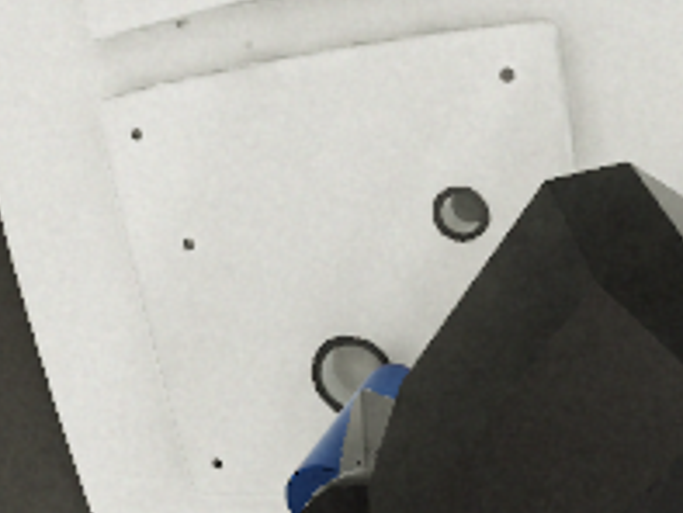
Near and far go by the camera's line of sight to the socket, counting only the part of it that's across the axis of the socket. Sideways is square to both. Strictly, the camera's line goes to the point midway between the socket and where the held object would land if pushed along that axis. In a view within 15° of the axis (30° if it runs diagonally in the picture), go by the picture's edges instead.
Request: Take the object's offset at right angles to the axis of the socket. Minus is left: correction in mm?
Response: -10 mm
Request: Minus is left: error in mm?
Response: 10 mm
